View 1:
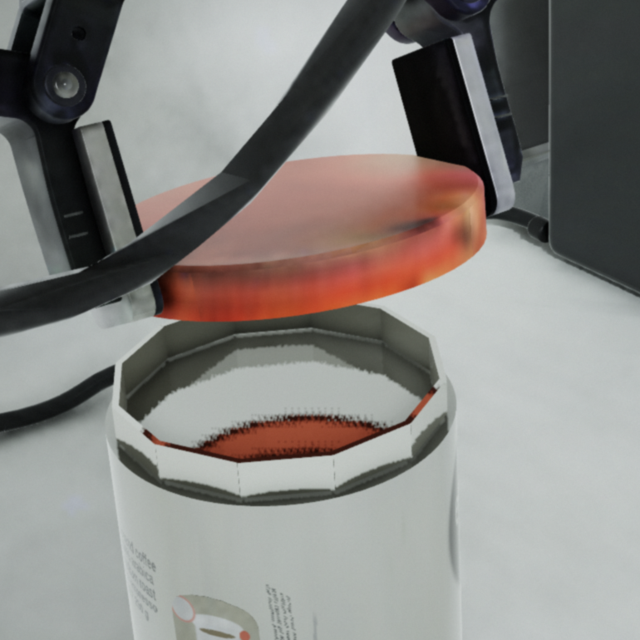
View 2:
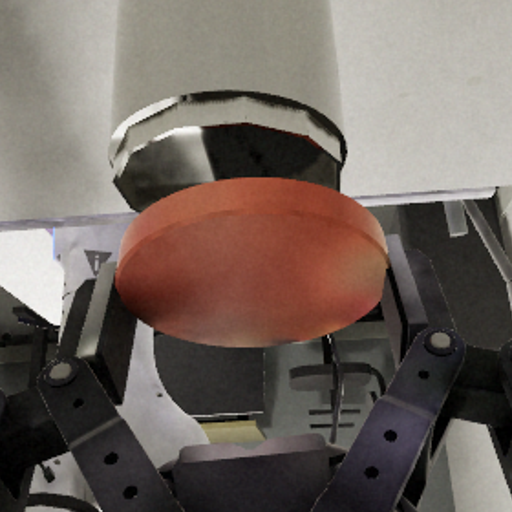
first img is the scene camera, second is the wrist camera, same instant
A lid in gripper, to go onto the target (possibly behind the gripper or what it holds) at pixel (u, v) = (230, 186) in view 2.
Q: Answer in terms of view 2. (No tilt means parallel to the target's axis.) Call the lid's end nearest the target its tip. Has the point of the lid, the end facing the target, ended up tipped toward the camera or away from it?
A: Away from it
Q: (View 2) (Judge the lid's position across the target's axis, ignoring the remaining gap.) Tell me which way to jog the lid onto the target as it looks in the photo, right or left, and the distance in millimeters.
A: Left, 6 millimeters
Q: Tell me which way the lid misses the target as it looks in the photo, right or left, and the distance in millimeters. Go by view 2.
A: Right, 6 millimeters
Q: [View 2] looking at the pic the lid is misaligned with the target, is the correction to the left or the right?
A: to the left
